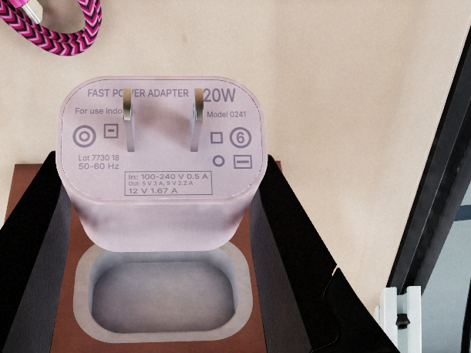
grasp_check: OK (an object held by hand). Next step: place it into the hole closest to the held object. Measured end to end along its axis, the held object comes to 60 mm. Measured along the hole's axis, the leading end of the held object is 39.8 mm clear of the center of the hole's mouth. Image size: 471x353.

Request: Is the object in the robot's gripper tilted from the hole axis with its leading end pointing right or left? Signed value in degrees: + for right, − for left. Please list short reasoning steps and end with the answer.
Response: Leading end at [161, 201]
50 mm back along its center line: [162, 122]
If it were straight, that would be at [159, 45]
The difference has a component of 2.7 px right
At about 5.04 px/mm, that's 2.7 / 5.04 = 0.5 mm
Its back end leans asin(0.5 / 50) = 1° that way, so its leading end points left
Answer: -1
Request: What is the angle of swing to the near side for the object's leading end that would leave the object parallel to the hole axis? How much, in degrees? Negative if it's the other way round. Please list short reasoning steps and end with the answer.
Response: If it were straight, the object would be seen about 40° from end-on
It's seen about 17° from end-on
Its back end leans 40 - 17 = 23° to the near side, so its leading end points to the far side
Answer: +23
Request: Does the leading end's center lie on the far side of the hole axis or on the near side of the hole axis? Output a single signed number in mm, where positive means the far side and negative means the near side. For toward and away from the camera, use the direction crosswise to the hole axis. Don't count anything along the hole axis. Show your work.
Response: Leading end at [161, 201], hole at [163, 285]
Gap along the axis ≈ 39.8 mm
Pushed straight in, it lands at [162, 279]
Its miss has a component of 5.6 px to the far side
Scale that way ≈ 2.62 px/mm
Offset = 5.6 / 2.62 = 2.1 mm
Answer: +2.1
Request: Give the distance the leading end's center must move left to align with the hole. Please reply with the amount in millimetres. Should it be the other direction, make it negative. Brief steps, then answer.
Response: Leading end at [161, 201], hole at [163, 285]
Gap along the axis ≈ 39.8 mm
Pushed straight in, it lands at [162, 279]
Its miss has a component of 1.0 px left
Scale that way ≈ 3.08 px/mm
Offset = 1.0 / 3.08 = 0.3 mm
Answer: -0.3
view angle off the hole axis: 32 deg
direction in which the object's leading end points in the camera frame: [-0.05, 0.27, 0.96]
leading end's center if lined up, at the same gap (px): [162, 207]
